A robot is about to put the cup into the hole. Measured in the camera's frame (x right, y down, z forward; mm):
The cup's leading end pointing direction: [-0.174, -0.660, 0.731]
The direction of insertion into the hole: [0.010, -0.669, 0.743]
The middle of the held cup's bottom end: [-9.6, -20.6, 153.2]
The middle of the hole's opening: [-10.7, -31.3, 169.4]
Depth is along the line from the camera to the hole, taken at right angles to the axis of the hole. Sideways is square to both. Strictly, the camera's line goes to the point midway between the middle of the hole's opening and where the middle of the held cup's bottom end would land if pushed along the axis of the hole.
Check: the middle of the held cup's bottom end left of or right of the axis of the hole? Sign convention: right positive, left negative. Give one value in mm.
1
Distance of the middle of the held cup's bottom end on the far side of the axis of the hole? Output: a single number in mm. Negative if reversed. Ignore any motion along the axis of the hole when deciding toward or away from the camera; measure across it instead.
-3
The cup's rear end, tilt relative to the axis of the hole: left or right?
Right
